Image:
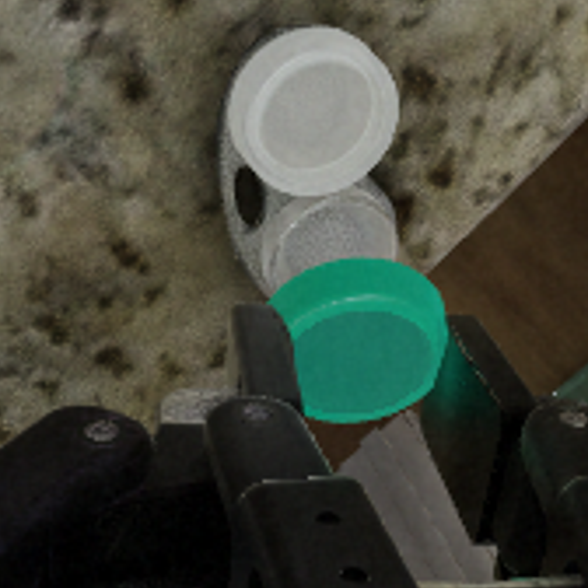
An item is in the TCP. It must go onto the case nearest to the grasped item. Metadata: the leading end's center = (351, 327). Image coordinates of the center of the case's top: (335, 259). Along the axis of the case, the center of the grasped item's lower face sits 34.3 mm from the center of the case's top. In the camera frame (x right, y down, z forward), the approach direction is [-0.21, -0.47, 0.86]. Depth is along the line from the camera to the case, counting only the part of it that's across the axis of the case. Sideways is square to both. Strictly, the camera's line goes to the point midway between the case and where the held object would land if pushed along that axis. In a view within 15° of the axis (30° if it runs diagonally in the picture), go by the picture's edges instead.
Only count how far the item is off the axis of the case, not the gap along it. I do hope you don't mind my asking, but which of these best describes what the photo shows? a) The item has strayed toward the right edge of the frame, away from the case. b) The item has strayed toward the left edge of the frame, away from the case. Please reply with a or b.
b
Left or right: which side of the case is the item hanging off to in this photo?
left
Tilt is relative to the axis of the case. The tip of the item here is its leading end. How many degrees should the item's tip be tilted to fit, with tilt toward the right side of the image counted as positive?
-17°
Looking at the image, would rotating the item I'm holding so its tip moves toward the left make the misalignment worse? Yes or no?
No
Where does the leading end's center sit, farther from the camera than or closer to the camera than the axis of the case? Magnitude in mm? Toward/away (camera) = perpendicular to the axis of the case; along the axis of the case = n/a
13.9 mm closer
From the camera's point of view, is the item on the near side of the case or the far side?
The near side.
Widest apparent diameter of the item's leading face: 188 px
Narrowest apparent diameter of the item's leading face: 131 px
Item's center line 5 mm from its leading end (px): (355, 348)
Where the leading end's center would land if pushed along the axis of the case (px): (284, 225)
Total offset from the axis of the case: 14.6 mm
